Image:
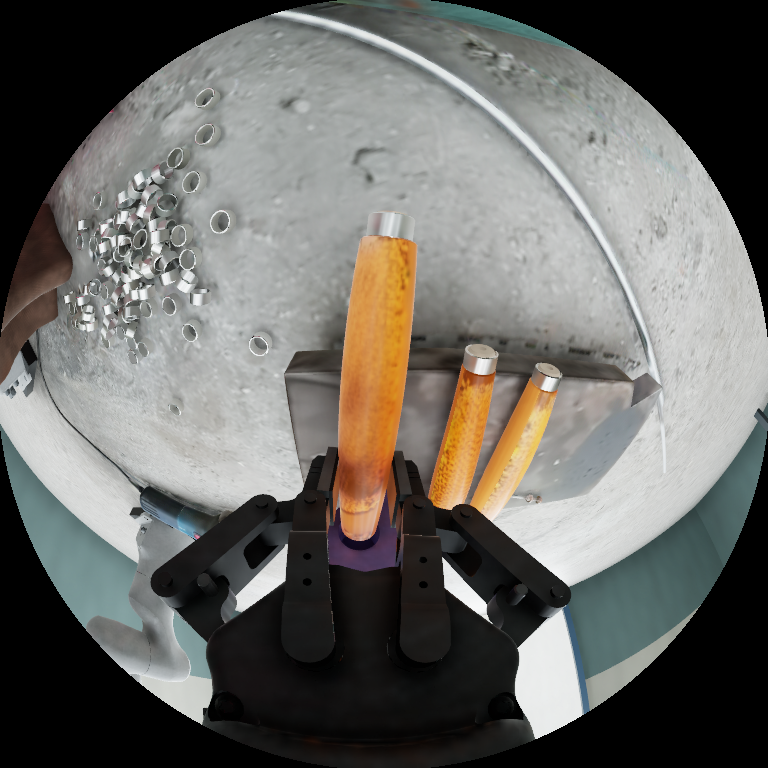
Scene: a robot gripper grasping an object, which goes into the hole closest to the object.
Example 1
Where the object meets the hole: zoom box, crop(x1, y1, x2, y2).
crop(270, 420, 430, 580)
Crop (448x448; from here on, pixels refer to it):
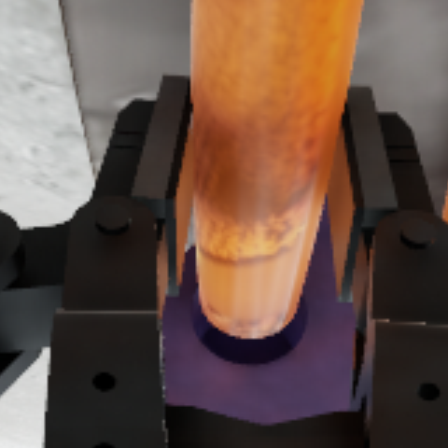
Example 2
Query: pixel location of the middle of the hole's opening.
(249, 312)
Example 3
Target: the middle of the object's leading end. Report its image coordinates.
(248, 302)
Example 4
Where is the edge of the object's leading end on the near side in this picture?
(244, 341)
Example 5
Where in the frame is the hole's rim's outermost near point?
(244, 365)
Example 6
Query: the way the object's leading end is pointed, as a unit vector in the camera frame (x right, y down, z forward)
[-0.11, 0.91, 0.41]
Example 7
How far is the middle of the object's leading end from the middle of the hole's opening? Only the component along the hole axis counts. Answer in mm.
1.7 mm
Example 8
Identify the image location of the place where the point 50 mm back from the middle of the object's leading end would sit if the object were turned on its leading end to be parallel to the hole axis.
(258, 190)
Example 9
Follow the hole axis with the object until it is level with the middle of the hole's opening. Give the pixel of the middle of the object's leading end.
(248, 305)
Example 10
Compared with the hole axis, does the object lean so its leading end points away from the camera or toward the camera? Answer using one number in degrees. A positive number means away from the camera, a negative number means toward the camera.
-10
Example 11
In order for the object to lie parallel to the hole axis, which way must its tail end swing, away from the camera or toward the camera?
Toward
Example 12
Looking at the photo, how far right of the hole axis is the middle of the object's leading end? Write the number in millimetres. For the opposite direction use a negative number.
-0.4
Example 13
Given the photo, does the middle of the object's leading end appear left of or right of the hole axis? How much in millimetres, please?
Left, 0.4 mm
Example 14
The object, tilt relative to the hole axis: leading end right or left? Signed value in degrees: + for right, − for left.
0
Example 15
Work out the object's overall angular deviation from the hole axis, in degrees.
10 deg
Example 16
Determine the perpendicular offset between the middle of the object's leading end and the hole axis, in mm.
2.0 mm
